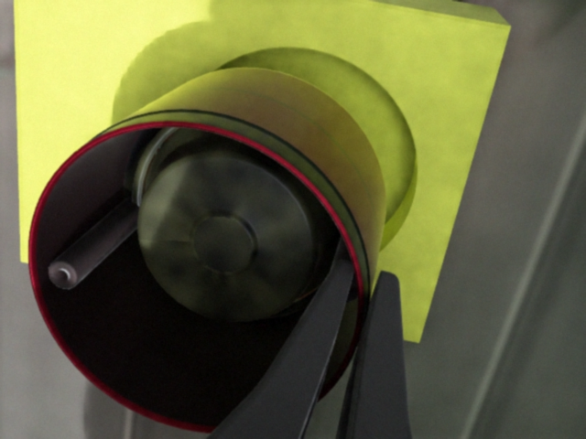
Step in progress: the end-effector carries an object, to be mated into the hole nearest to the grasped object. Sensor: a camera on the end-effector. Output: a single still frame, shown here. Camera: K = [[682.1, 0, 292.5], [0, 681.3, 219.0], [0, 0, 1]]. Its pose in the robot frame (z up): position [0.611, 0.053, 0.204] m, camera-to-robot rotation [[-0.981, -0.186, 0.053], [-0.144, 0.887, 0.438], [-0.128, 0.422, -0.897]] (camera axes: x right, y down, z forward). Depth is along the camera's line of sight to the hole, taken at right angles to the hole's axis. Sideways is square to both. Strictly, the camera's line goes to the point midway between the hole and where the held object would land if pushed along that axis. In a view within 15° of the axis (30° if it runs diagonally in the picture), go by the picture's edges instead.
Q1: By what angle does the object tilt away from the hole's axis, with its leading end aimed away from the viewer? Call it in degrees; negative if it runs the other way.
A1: 1

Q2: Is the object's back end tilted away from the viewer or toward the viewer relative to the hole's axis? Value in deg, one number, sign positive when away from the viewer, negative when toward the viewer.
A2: -1

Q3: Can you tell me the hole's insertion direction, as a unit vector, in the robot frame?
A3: [0.00, 0.00, -1.00]

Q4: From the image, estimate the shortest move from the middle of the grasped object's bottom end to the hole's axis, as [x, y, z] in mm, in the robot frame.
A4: [-6.7, -1.7, 0.0]

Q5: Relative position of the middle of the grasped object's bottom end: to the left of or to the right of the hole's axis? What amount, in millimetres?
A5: left, 6.1 mm

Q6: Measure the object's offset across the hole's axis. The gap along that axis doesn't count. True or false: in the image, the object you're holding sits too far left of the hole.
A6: True

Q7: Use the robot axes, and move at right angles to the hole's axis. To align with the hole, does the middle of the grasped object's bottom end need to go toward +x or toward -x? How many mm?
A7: -x, 6.7 mm

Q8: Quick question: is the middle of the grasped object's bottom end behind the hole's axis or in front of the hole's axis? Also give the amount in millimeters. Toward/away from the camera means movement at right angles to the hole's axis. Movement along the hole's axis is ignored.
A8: behind, 3.1 mm

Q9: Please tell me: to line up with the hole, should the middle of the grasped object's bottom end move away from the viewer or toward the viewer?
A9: toward

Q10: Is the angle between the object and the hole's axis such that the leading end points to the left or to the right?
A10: right

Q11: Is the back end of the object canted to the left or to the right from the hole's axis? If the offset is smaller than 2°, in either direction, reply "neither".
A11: left

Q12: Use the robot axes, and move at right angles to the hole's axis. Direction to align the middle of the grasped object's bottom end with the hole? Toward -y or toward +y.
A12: -y
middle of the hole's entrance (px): (291, 173)
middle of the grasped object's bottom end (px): (255, 197)
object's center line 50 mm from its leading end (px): (189, 291)
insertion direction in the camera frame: [0.13, -0.42, 0.90]
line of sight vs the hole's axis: 23°
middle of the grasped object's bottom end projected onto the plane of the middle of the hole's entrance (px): (266, 174)
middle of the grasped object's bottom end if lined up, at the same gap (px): (282, 196)
